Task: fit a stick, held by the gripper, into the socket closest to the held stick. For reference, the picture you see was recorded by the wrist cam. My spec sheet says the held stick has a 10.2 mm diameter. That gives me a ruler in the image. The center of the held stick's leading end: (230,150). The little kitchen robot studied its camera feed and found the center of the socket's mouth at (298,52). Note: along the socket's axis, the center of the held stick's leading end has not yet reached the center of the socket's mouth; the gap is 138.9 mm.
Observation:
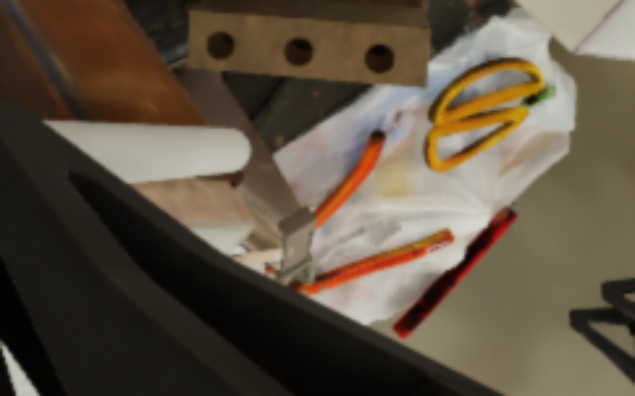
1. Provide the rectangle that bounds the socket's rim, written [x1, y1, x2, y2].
[284, 37, 313, 66]

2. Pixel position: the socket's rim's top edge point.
(298,37)

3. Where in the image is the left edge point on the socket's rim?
(283,51)

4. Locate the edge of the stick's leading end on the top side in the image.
(232,128)

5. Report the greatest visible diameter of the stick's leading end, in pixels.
44 px

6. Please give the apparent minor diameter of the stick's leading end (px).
41 px

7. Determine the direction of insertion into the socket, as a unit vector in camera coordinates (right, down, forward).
[0.21, -0.10, 0.97]

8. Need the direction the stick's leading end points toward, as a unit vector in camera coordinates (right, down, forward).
[0.34, 0.15, 0.93]

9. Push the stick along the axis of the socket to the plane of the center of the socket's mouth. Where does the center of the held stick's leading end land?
(283,53)

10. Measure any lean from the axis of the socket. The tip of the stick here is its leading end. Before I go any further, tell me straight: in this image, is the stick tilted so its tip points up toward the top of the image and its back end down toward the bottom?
No

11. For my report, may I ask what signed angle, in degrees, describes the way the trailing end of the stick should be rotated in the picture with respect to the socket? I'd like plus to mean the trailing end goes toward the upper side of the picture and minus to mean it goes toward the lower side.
-14°

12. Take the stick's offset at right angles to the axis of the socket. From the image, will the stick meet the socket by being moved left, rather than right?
No

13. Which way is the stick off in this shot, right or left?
It's off to the left.
